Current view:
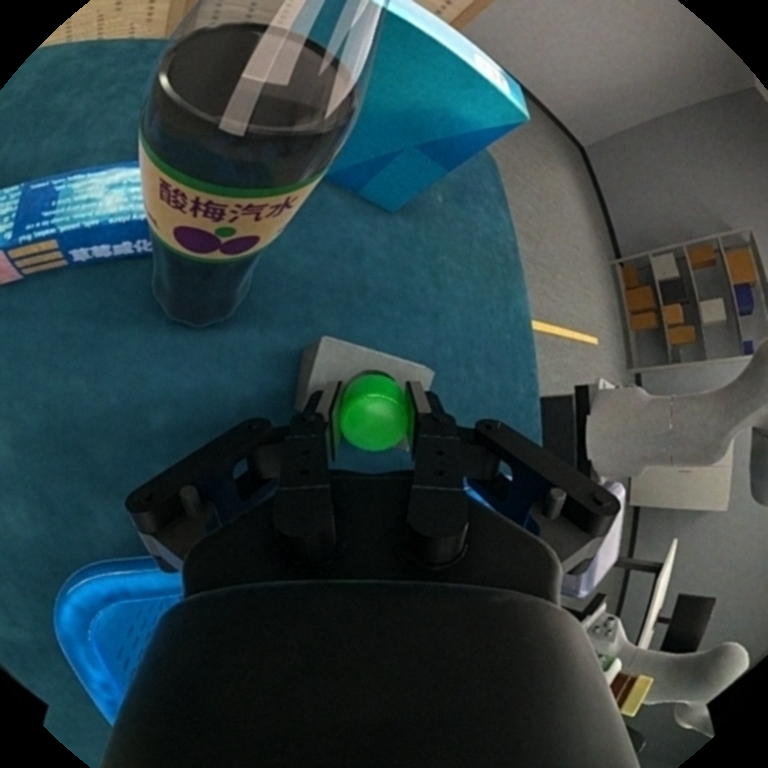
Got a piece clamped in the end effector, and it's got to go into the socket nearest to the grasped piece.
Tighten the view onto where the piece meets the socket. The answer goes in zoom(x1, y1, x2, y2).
zoom(310, 340, 420, 450)
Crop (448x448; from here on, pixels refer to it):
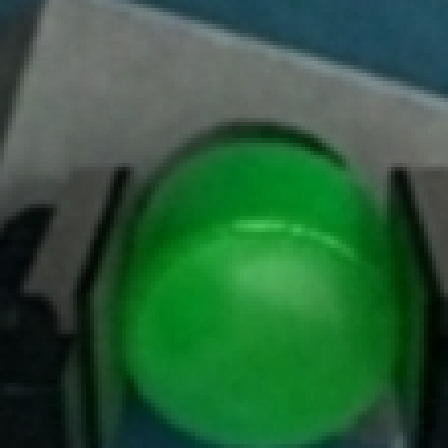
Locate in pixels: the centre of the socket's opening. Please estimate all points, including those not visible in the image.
(251, 240)
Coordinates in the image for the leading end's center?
(262, 259)
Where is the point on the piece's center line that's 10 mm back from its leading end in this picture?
(260, 301)
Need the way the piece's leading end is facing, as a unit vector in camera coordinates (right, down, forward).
[-0.01, -0.43, 0.90]
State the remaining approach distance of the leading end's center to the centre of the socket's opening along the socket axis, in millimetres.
Hard to tell from nearly end-on: about 6 to 25 mm. A side view would help.
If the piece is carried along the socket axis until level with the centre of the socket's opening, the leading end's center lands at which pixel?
(254, 228)
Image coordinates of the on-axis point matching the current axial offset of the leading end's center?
(259, 272)
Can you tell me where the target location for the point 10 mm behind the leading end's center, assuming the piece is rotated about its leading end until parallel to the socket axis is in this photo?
(267, 279)
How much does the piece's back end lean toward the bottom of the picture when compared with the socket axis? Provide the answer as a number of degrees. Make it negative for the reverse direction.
15
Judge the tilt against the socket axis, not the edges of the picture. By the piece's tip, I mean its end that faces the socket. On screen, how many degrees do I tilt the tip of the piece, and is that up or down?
15°, down
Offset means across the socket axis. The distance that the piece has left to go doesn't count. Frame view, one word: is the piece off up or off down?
up
